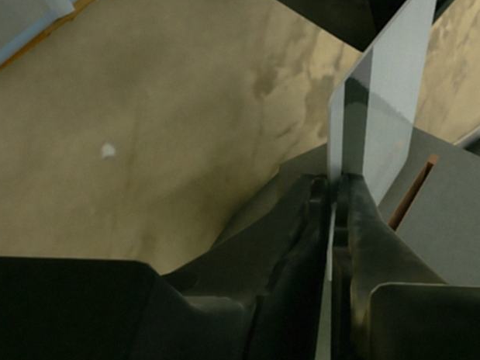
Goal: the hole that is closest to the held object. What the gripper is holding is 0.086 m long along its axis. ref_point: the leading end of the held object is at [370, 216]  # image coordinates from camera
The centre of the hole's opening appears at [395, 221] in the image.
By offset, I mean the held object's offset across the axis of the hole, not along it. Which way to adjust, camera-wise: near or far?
Far.

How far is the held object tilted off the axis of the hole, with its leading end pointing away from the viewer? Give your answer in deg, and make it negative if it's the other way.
-1

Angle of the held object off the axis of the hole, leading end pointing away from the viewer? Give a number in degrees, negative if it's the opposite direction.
-1

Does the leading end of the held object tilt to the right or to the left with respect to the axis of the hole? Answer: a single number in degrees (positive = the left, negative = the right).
-1

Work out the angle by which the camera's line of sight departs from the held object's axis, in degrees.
30 degrees

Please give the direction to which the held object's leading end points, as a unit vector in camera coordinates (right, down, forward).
[-0.08, 0.64, 0.77]

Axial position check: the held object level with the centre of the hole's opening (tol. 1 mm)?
No

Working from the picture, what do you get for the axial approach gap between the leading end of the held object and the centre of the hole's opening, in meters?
0.0050 m

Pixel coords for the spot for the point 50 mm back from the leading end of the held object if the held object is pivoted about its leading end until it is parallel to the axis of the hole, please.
[382, 124]

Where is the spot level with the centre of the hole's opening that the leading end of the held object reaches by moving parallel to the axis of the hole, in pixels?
[369, 223]
